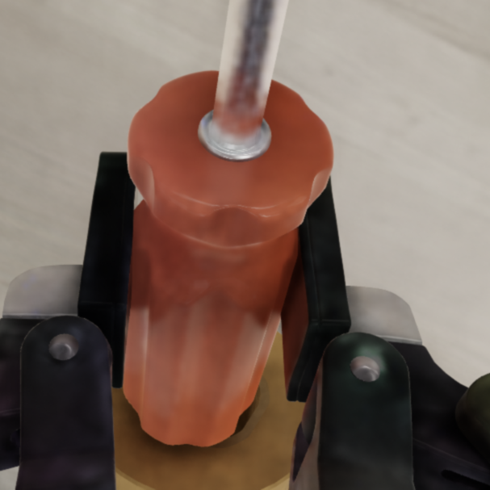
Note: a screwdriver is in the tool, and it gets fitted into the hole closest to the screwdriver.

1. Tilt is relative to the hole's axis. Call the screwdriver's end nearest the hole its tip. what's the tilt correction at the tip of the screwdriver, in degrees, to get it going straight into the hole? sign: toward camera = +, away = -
+13°
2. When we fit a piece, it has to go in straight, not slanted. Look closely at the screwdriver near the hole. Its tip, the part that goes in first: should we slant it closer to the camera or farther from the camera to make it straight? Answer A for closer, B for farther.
A
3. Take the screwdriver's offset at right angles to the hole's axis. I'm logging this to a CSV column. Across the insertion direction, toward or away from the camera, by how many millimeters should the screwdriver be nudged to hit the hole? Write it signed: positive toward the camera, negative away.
-7
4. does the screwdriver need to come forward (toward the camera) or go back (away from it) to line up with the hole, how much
back, 7 mm
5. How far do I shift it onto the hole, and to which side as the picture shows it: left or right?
2 mm to the right
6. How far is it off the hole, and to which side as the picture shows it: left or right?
2 mm to the left
